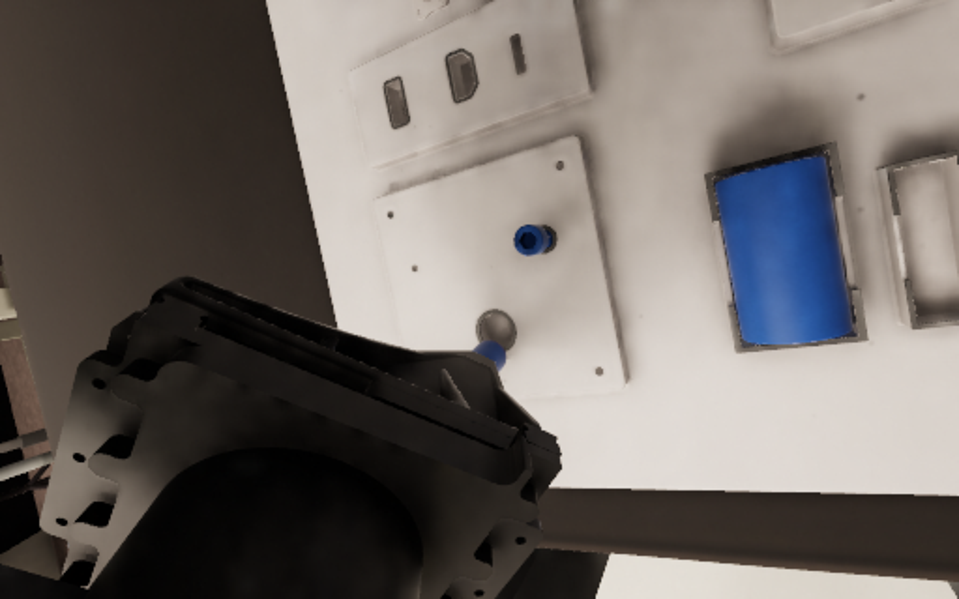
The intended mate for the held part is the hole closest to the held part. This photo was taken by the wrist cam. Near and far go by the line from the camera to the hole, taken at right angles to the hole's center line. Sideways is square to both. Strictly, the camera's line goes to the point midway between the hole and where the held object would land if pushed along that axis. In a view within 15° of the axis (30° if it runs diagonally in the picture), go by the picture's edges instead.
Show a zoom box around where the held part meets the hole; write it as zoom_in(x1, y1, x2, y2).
zoom_in(370, 250, 560, 440)
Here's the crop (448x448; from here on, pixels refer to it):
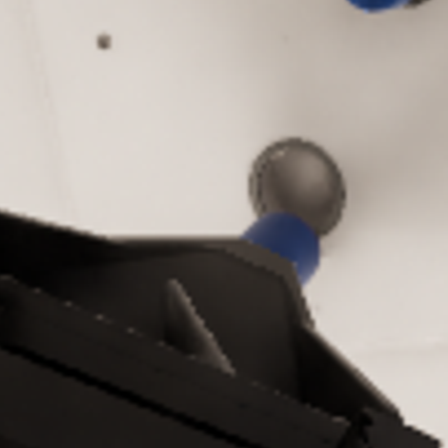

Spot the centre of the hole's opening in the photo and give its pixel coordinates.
(295, 191)

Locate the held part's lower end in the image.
(283, 249)

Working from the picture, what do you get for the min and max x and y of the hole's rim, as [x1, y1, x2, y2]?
[257, 149, 335, 232]

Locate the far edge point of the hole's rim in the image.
(262, 209)

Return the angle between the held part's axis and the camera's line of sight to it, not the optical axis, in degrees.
26

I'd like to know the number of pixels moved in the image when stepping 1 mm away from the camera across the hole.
4.5

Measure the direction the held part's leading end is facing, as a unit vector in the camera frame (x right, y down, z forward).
[0.32, -0.21, 0.92]

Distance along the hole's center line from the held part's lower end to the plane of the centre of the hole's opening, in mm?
5.8 mm

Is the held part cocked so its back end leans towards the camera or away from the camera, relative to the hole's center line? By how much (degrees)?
Can't tell exactly from this view: somewhere between 14° towards and 15° away. I'd look again from closer, or from another side.

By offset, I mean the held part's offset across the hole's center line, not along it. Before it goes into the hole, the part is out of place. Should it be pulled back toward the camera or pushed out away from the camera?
Pulled back

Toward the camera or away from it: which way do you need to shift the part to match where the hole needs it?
Toward
